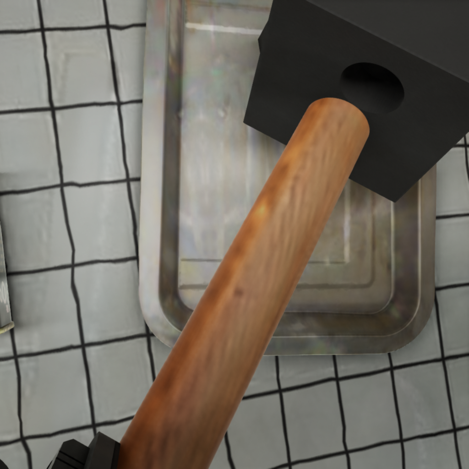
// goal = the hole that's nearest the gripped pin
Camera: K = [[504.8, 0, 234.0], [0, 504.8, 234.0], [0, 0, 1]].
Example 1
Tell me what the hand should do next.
Tilt the gripped pin's tail end 4 degrees away from the camera, pivoting on its leading end. Move the gripped pin 0.0055 m right and 0.0011 m away from the camera. Then guide it straight in.
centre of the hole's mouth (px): (371, 89)
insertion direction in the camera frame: [0.47, -0.81, 0.36]
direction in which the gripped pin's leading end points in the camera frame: [0.45, -0.79, 0.42]

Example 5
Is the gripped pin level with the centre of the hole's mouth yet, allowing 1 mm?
no
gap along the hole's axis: 0.0226 m
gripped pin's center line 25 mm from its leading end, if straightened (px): (311, 170)
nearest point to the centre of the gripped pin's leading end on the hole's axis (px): (349, 129)
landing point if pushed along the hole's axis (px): (359, 81)
